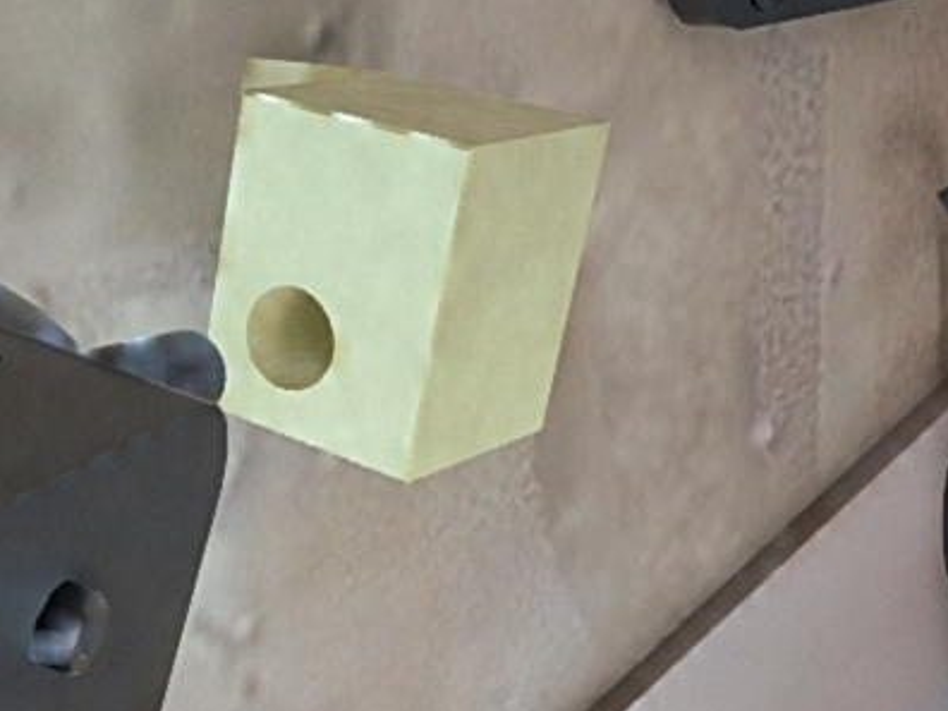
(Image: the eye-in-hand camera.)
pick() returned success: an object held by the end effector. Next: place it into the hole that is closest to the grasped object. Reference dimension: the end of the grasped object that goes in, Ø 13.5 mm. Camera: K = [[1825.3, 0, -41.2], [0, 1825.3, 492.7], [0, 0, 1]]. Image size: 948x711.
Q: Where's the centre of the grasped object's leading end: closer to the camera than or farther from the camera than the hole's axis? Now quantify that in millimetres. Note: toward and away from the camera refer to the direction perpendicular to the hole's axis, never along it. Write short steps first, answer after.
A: Leading end at [190, 372], hole at [289, 338]
Gap along the axis ≈ 22.4 mm
Pushed straight in, it lands at [289, 343]
Its miss has a component of 1.7 px farther from the camera
Scale that way ≈ 5.73 px/mm
Offset = 1.7 / 5.73 = 0.3 mm
=> 0.3 mm farther

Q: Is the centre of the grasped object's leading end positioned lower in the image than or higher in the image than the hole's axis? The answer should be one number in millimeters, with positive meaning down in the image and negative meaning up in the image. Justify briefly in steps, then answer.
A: Leading end at [190, 372], hole at [289, 338]
Gap along the axis ≈ 22.4 mm
Pushed straight in, it lands at [289, 343]
Its miss has a component of 5.0 px down in the image
Scale that way ≈ 7.04 px/mm
Offset = 5.0 / 7.04 = 0.7 mm
=> 0.7

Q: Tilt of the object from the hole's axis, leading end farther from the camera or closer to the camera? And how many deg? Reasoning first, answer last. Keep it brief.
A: If it were straight, the object would be seen about 40° from end-on
It's seen about 31° from end-on
Its back end leans 40 - 31 = 9° closer to the camera, so its leading end points farther from the camera
=> 9 degrees farther
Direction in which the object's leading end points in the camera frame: [0.59, -0.22, 0.78]
